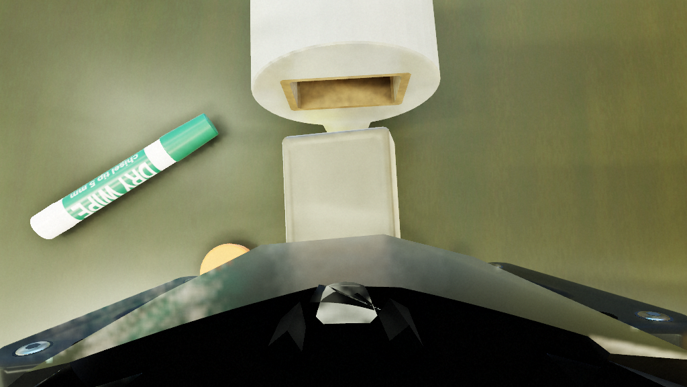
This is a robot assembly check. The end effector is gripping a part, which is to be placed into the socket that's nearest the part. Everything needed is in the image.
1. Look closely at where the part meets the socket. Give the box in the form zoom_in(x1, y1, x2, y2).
zoom_in(220, 0, 470, 250)
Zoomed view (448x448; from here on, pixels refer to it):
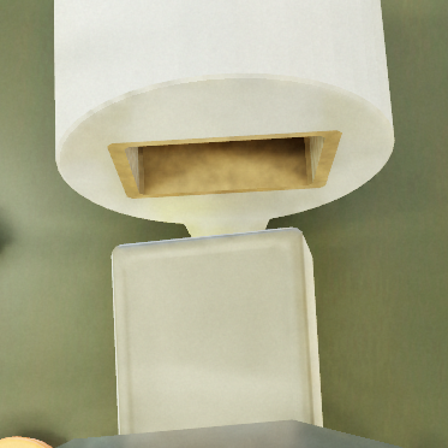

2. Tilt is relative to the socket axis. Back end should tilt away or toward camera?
toward

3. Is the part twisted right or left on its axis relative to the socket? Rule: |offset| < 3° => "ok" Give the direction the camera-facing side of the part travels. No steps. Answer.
left

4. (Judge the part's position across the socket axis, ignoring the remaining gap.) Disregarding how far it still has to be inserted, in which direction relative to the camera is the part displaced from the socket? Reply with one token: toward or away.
away

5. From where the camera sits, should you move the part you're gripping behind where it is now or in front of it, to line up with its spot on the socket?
In front

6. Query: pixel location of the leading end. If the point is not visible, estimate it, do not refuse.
(215, 247)

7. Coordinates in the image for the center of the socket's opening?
(225, 167)

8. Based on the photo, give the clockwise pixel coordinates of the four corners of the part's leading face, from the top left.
(110, 244), (301, 225), (311, 249), (146, 265)

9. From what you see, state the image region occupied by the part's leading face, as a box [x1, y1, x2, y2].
[110, 225, 311, 265]

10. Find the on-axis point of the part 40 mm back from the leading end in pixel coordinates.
(224, 407)

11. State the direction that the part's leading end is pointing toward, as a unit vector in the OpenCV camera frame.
[-0.05, -1.00, 0.07]

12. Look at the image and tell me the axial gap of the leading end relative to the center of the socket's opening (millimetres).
19.8 mm

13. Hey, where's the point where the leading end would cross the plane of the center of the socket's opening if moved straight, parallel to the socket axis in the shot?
(211, 172)

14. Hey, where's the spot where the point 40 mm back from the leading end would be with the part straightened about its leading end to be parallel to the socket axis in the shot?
(224, 406)

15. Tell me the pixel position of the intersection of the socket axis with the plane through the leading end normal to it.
(229, 243)
